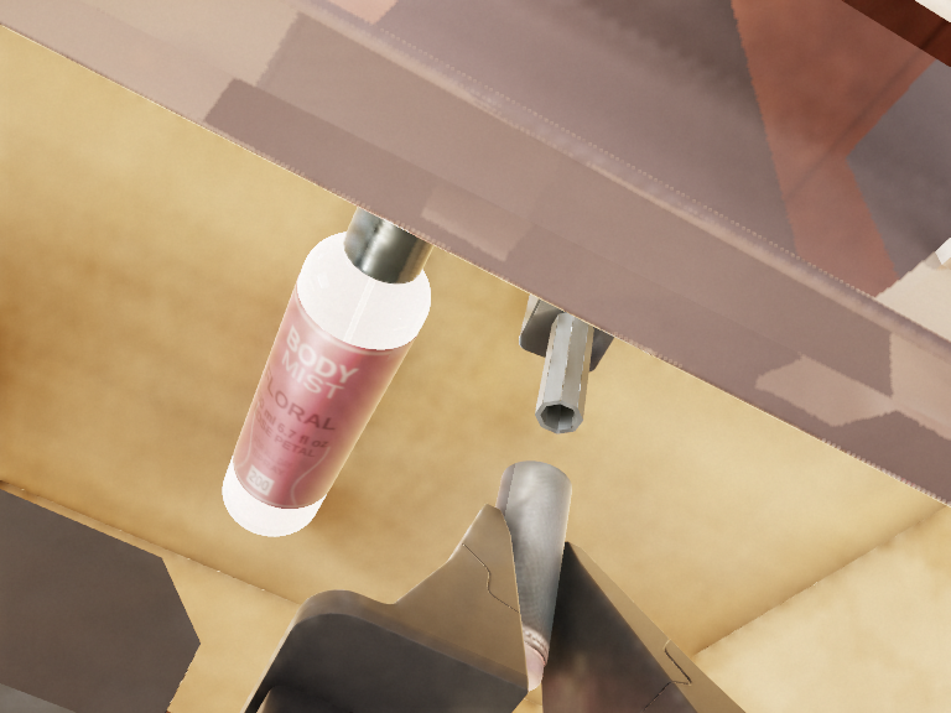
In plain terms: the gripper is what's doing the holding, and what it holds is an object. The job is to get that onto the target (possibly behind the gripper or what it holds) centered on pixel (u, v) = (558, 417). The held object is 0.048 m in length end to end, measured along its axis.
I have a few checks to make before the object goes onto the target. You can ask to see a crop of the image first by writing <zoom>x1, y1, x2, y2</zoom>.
<zoom>420, 320, 730, 630</zoom>
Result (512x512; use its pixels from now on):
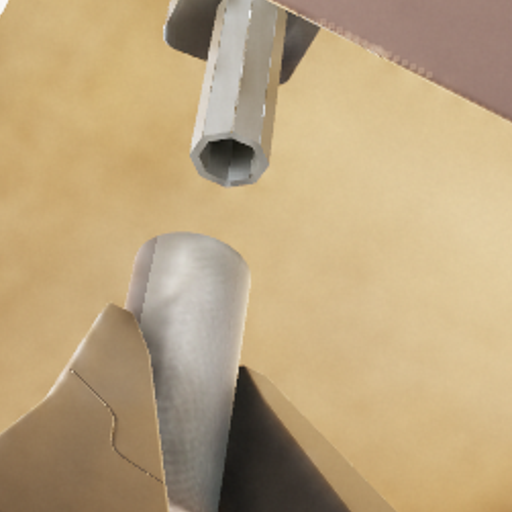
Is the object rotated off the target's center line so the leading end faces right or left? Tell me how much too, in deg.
0°
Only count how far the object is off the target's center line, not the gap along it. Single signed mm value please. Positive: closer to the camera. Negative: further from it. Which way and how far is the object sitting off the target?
1.7
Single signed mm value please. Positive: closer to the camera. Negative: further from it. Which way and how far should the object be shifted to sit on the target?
-1.7
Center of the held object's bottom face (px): [192, 271]
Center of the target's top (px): [229, 160]
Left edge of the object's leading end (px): [134, 260]
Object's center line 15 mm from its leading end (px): [176, 357]
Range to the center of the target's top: 19.3 cm
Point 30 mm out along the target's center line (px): [206, 307]
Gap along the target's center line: 25.4 mm
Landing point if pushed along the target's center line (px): [213, 149]
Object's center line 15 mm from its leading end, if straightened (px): [177, 356]
